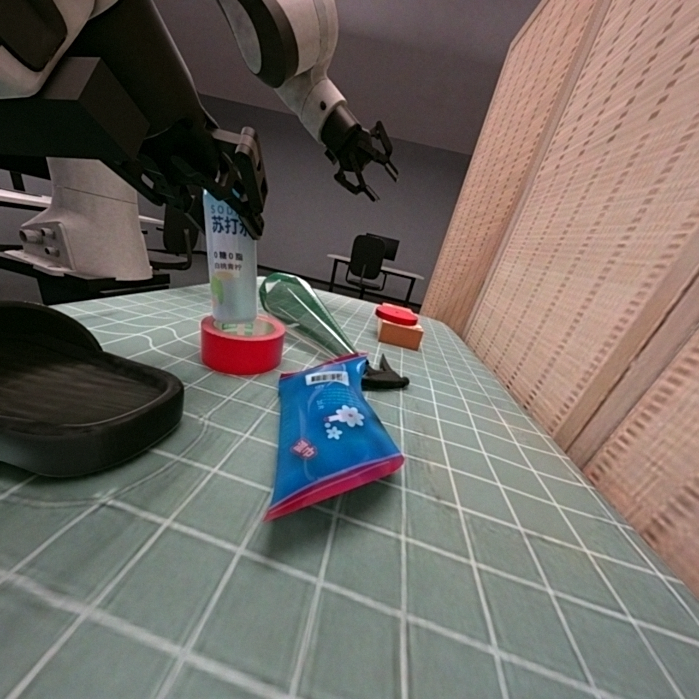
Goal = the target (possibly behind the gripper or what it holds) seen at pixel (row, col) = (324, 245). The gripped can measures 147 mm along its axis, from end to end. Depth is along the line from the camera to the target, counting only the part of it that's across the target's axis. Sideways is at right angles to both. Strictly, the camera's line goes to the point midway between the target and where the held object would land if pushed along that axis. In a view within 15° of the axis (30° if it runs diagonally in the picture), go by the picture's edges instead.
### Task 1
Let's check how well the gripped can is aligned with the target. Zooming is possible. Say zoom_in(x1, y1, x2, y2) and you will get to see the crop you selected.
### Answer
zoom_in(140, 200, 320, 380)
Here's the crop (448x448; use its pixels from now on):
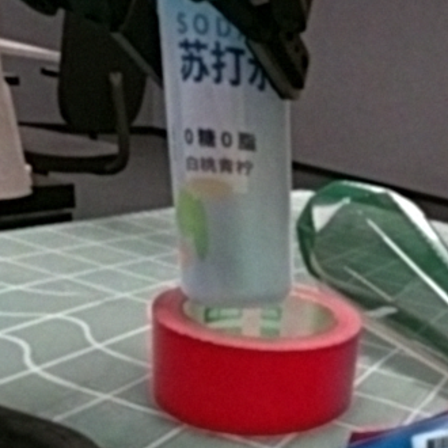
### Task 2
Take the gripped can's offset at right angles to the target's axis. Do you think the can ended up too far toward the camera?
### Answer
Yes
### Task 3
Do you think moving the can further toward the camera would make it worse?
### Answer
Yes
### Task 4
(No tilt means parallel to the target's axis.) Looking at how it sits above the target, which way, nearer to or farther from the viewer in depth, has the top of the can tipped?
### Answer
Away from the viewer
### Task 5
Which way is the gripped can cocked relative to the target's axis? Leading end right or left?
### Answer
Right
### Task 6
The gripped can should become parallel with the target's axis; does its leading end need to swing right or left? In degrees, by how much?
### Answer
Left, 5°
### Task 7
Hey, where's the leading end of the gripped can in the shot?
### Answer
(239, 301)
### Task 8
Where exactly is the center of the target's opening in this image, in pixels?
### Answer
(263, 310)
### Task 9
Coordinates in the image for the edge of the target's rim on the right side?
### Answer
(336, 317)
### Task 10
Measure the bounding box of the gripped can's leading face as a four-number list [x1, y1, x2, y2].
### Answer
[190, 294, 286, 309]
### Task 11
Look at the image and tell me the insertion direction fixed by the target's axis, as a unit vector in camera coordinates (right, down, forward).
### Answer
[-0.22, 0.90, 0.37]
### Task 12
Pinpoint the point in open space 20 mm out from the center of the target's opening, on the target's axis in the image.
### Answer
(265, 274)
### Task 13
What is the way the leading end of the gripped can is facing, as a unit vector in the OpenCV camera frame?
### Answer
[-0.08, 0.96, 0.27]
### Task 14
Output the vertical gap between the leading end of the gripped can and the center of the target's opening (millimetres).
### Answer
6.1 mm
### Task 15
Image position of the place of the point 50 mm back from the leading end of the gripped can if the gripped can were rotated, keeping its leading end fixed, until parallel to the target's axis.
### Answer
(244, 202)
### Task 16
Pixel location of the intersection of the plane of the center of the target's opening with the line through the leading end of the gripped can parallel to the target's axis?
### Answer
(239, 312)
